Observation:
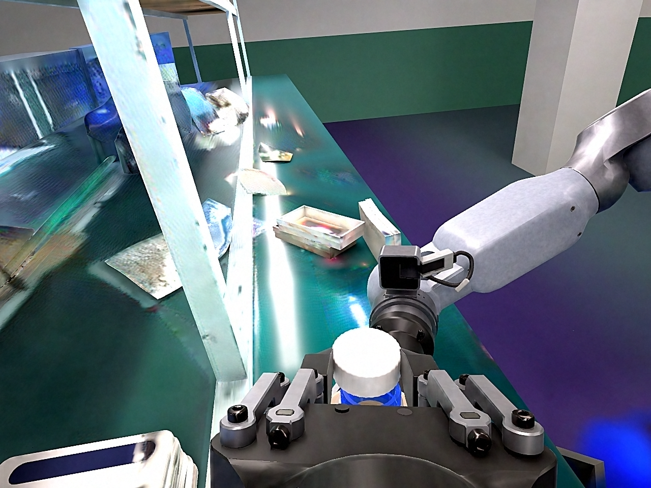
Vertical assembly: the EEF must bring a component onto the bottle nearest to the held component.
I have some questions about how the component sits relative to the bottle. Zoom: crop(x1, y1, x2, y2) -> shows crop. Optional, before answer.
crop(280, 320, 410, 450)
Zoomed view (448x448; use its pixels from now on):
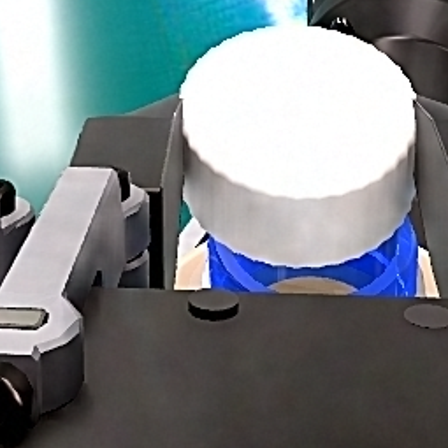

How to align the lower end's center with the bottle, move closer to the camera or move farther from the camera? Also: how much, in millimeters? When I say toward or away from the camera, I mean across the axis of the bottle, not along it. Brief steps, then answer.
Lower end at [296, 173], bottle at [312, 228]
Gap along the axis ≈ 2.5 mm
Pushed straight on, it lands at [296, 185]
Its miss has a component of 42.9 px farther from the camera
Scale that way ≈ 4.93 px/mm
Offset = 42.9 / 4.93 = 8.7 mm
=> Closer, 8.7 mm

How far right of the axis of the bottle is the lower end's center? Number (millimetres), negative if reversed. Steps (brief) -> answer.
Lower end at [296, 173], bottle at [312, 228]
Gap along the axis ≈ 2.5 mm
Pushed straight on, it lands at [296, 185]
Its miss has a component of 14.5 px left
Scale that way ≈ 6.5 px/mm
Offset = 14.5 / 6.5 = 2.2 mm
=> -2.2

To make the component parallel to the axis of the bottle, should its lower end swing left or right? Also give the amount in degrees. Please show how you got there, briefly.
Lower end at [296, 173]
10 mm back along its center line: [297, 126]
If it were straight, that would be at [295, 125]
The difference has a component of 1.8 px right
At about 6.56 px/mm, that's 1.8 / 6.56 = 0.3 mm
Its top leans asin(0.3 / 10) = 2° that way, so its lower end points left
=> Right, 2 deg

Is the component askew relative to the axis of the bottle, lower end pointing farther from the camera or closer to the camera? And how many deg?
Farther, 1 deg

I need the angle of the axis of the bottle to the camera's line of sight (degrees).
43 deg

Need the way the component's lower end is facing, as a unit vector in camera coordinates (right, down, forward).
[0.04, 0.87, 0.48]

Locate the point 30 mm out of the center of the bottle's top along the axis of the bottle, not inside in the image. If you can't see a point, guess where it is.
[309, 77]

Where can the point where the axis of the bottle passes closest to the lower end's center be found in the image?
[311, 216]
